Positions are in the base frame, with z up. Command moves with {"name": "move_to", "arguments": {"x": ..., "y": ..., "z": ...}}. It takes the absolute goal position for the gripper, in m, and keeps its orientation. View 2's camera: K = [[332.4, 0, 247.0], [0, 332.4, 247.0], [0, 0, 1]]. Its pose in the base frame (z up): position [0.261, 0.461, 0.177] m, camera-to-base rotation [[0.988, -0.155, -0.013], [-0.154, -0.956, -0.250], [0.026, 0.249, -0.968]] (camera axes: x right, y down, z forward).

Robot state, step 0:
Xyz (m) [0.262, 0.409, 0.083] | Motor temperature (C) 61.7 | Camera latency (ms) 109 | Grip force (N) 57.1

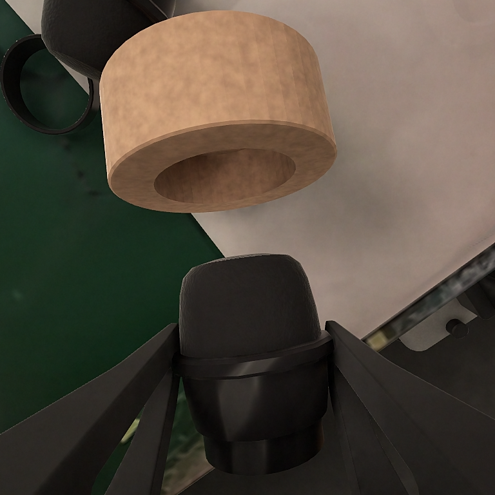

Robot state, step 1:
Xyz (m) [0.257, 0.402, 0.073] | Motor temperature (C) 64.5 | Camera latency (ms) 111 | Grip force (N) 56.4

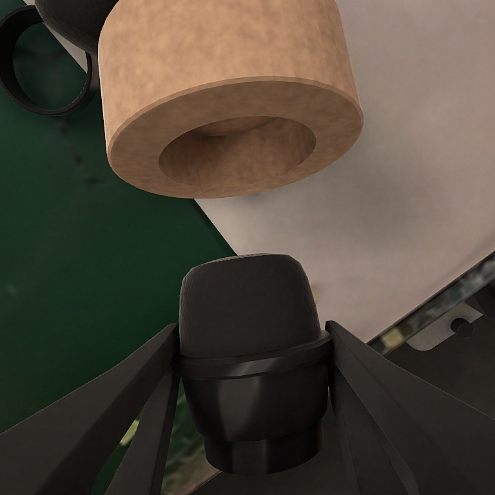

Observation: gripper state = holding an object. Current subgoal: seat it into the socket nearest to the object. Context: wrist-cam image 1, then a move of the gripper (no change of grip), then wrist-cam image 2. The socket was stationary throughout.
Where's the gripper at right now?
[0.257, 0.402, 0.073]

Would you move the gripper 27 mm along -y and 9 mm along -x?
{"name": "move_to", "arguments": {"x": 0.248, "y": 0.375, "z": 0.073}}
